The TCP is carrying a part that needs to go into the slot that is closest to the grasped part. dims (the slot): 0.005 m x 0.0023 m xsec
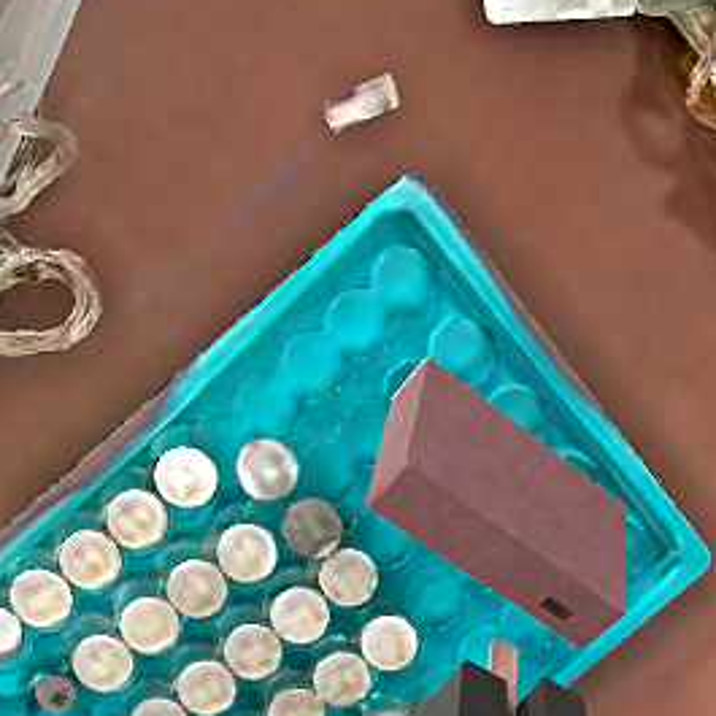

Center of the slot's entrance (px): (557, 609)
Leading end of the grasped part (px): (504, 645)
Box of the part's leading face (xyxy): [489, 637, 518, 653]
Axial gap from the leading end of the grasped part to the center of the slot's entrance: 3.8 mm
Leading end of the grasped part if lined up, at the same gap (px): (556, 626)
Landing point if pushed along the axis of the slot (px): (506, 628)
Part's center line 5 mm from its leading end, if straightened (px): (501, 668)
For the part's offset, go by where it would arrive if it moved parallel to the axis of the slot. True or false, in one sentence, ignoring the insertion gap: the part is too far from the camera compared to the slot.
True, it is too far from the camera.
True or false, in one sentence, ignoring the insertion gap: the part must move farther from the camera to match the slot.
False, it must not move farther from the camera.
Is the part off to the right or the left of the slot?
It's off to the left.
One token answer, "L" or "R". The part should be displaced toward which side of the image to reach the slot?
R
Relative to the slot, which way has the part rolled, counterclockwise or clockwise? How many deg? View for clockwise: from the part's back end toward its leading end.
Unclear from this view: probably between 6.0° counterclockwise and 36.0° counterclockwise. A closer look or another angle would help.
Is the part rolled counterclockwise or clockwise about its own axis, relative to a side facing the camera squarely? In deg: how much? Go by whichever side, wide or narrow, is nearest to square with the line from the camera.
Hard to tell from this view: probably between 30.0° clockwise and 0.0°. A closer look or another angle would help.
